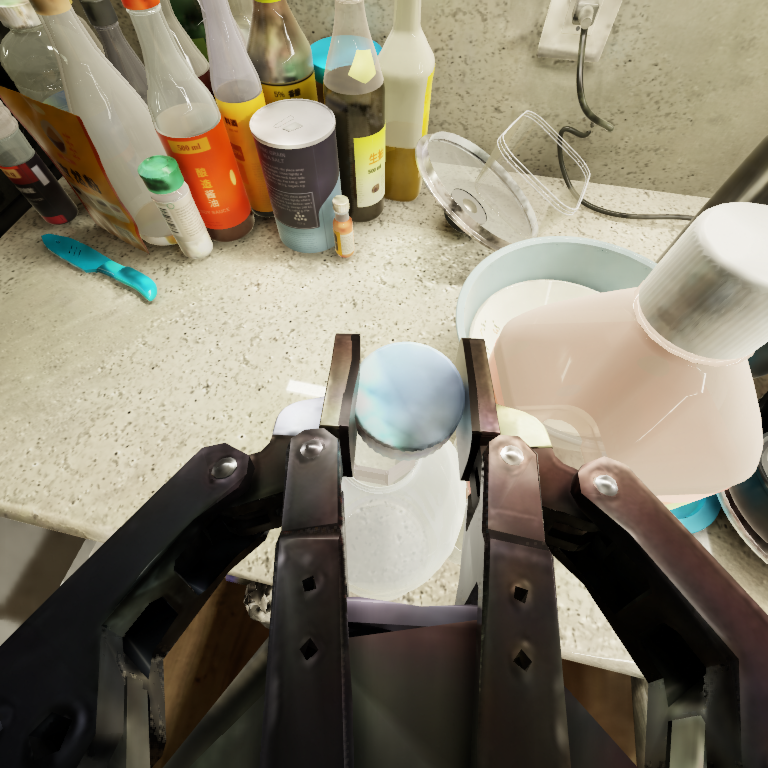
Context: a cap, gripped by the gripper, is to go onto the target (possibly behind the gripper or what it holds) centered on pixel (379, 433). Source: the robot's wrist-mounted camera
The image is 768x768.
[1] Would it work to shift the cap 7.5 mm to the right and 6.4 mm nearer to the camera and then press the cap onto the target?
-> Not yet. That move goes the wrong way. Tilt the cap's back end 9° further from the camera, pivoting on its bottom. Shift the cap 7.5 mm to the left and 6.4 mm nearer to the camera. Then push it straight on.
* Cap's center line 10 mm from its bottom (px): (406, 397)
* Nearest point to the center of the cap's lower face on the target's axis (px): (378, 426)
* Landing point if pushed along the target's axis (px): (403, 415)
